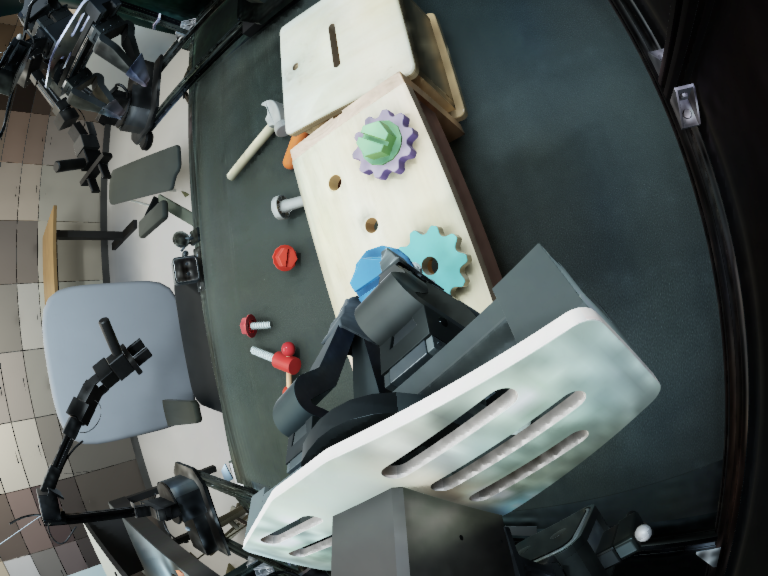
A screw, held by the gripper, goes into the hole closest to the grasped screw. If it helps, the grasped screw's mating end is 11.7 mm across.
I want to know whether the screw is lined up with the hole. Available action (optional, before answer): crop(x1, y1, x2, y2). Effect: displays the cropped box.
crop(370, 220, 470, 320)
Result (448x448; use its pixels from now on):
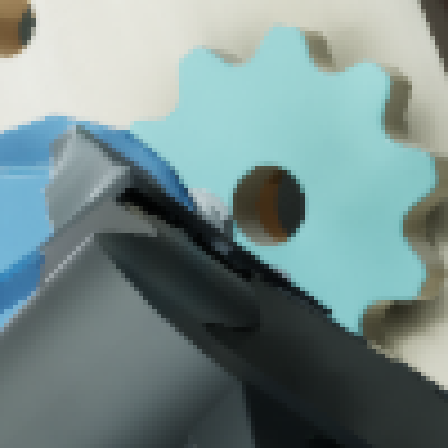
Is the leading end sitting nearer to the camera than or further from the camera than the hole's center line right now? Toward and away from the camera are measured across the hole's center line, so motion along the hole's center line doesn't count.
Further
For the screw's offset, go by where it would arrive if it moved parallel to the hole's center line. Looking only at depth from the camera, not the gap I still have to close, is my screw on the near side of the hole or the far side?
It's on the far side.
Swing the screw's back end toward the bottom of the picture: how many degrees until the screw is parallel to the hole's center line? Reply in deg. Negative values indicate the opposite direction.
-5
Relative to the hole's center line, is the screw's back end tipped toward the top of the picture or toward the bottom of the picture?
Down
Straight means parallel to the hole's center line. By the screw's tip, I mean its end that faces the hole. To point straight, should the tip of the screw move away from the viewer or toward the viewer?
toward
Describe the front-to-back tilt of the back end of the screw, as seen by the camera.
Leaning toward the camera
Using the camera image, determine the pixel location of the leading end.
(198, 227)
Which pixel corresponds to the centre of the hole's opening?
(268, 205)
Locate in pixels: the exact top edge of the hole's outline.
(268, 164)
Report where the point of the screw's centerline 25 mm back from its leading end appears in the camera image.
(130, 247)
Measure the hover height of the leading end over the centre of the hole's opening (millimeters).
16.2
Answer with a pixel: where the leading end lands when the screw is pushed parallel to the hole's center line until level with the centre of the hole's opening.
(250, 226)
